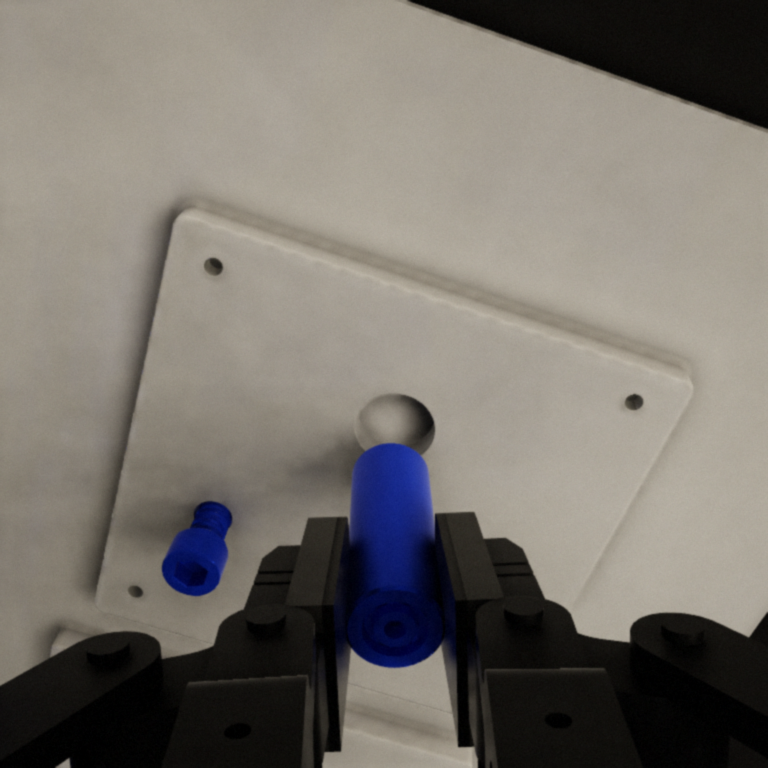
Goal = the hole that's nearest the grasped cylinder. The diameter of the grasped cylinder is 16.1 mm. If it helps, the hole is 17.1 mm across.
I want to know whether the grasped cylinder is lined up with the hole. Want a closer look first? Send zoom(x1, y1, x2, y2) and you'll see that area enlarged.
zoom(210, 340, 610, 740)
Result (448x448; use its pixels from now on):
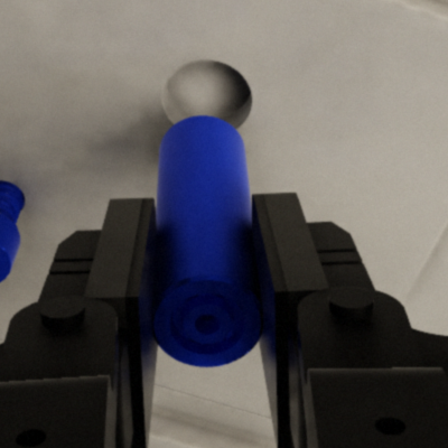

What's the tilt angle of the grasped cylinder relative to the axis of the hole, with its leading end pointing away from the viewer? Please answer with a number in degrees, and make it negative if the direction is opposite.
+5

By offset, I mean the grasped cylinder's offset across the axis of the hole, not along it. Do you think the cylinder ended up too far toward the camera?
No
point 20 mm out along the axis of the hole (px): (198,158)
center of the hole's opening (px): (206,99)

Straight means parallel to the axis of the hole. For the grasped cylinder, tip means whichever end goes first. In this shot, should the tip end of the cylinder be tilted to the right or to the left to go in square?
It should be tilted to the right.

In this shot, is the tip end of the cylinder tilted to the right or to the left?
It's tilted to the left.
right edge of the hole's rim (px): (251,105)
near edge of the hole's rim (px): (211,61)
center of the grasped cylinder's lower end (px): (202,152)
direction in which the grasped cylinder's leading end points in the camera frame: [-0.01, -0.39, 0.92]
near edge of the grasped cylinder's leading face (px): (206,114)
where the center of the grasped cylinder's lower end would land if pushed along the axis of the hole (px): (205,123)
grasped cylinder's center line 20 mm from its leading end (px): (203,211)
